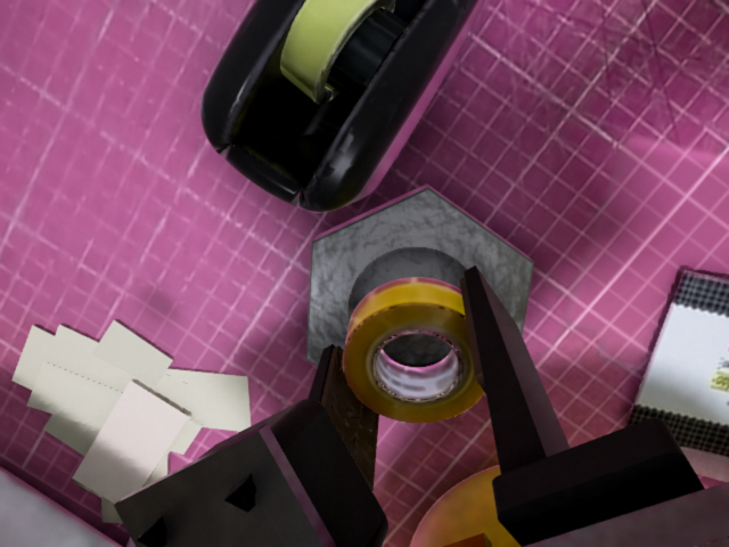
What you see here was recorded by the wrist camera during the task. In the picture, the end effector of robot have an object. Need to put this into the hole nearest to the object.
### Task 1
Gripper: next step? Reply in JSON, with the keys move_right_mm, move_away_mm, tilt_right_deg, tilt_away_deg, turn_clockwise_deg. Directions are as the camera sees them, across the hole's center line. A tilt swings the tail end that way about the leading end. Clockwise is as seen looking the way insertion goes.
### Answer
{"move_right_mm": -0.2, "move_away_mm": -3.6, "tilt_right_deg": 1, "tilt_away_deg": -14, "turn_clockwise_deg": 0}
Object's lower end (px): x=416, y=337
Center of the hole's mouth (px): x=414, y=313
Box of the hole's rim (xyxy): [347, 246, 483, 375]
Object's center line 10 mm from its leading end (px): x=416, y=356
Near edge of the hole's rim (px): x=411, y=246
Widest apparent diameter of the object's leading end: 139 px
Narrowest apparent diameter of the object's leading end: 113 px
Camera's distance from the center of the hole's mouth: 17.5 cm
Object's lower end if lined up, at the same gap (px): x=415, y=326
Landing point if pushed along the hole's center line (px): x=416, y=322
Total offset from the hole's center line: 3.6 mm
